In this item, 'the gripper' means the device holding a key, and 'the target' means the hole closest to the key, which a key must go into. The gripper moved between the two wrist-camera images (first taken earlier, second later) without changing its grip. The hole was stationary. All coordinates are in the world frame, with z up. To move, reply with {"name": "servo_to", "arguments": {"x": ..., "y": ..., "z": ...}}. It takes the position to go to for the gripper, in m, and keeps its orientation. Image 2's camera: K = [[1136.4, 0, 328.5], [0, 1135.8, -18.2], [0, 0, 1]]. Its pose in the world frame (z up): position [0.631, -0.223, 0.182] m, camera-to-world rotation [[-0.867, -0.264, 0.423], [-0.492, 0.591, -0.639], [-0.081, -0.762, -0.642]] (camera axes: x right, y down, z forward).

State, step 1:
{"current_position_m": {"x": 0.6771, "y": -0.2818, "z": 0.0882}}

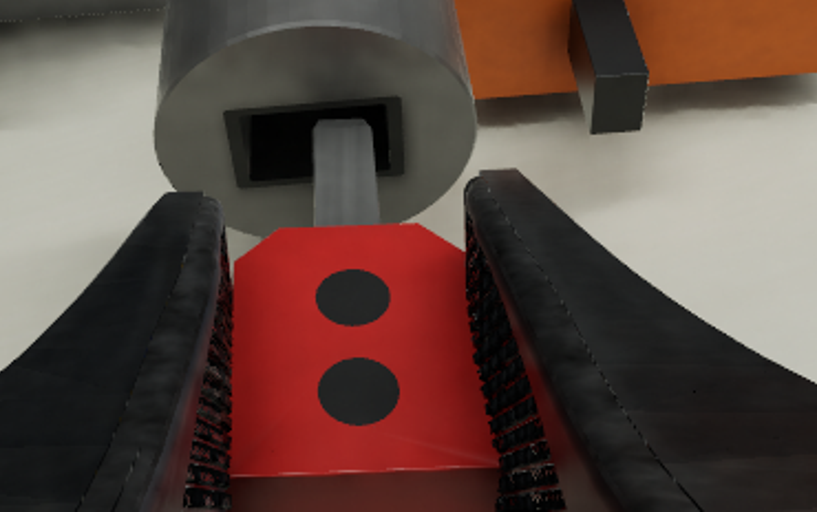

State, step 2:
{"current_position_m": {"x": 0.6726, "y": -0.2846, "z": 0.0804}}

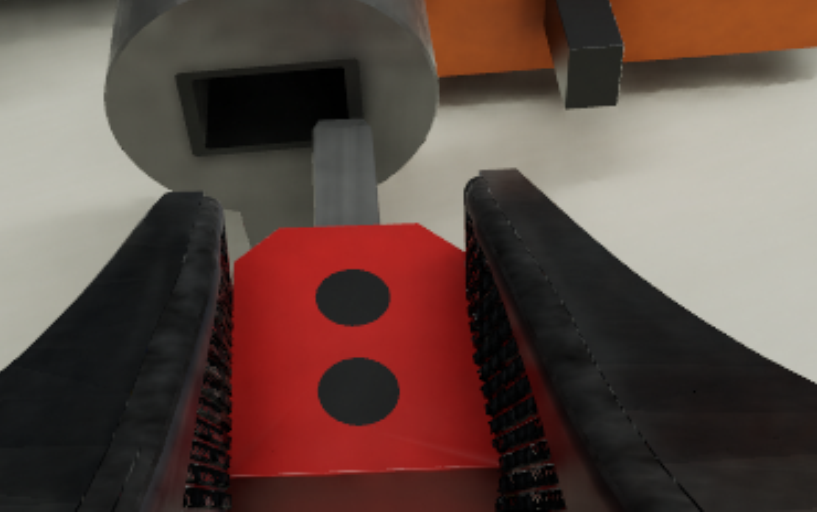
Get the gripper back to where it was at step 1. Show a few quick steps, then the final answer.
Now at {"x": 0.6726, "y": -0.2846, "z": 0.0804}
Move by {"x": 0.0045, "y": 0.0028, "z": 0.0078}
x: 0.6726 + 0.0045 = 0.6771
y: -0.2846 + 0.0028 = -0.2818
z: 0.0804 + 0.0078 = 0.0882
=> {"name": "servo_to", "arguments": {"x": 0.6771, "y": -0.2818, "z": 0.0882}}
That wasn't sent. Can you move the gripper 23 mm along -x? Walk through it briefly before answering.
Now at {"x": 0.6726, "y": -0.2846, "z": 0.0804}
Move by {"x": -0.0230, "y": 0.0000, "z": 0.0000}
x: 0.6726 - 0.0230 = 0.6496
y: -0.2846 + 0.0000 = -0.2846
z: 0.0804 + 0.0000 = 0.0804
=> {"name": "servo_to", "arguments": {"x": 0.6496, "y": -0.2846, "z": 0.0804}}
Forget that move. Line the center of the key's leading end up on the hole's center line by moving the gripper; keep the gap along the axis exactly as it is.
{"name": "servo_to", "arguments": {"x": 0.6803, "y": -0.2797, "z": 0.0825}}
